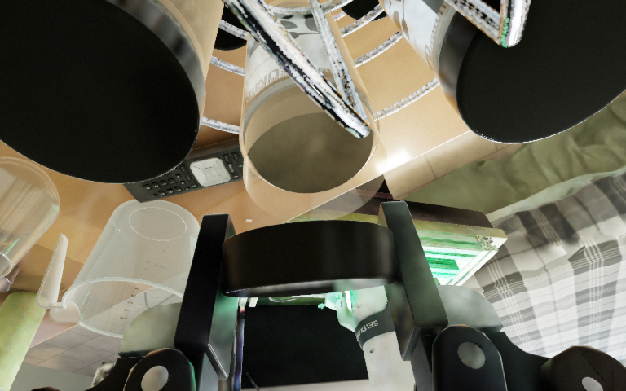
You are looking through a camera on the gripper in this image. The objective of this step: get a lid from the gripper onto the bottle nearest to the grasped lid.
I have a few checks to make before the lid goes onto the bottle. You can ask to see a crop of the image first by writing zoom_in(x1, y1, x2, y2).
zoom_in(150, 40, 470, 360)
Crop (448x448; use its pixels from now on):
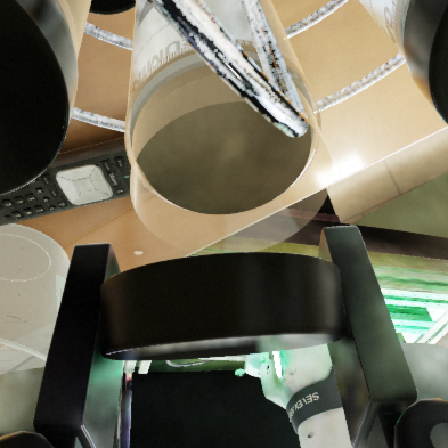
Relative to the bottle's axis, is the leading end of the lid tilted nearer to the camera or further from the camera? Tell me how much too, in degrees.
24° nearer
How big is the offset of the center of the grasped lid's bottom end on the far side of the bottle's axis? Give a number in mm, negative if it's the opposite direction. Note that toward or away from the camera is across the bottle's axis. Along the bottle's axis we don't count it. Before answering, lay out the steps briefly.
Leading end at [220, 283], bottle at [226, 153]
Gap along the axis ≈ 25.1 mm
Pushed straight on, it lands at [210, 195]
Its miss has a component of 39.5 px further from the camera
Scale that way ≈ 3.42 px/mm
Offset = 39.5 / 3.42 = 11.5 mm
=> +11.5
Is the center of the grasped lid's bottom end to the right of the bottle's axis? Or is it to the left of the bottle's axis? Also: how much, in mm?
4.8 mm left
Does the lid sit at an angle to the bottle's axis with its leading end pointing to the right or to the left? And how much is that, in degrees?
3° right
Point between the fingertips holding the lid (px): [218, 259]
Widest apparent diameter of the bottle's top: 174 px
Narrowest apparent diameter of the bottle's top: 138 px
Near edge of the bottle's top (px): [217, 74]
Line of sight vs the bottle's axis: 38°
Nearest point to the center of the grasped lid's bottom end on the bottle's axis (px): [241, 241]
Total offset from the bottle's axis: 12.5 mm
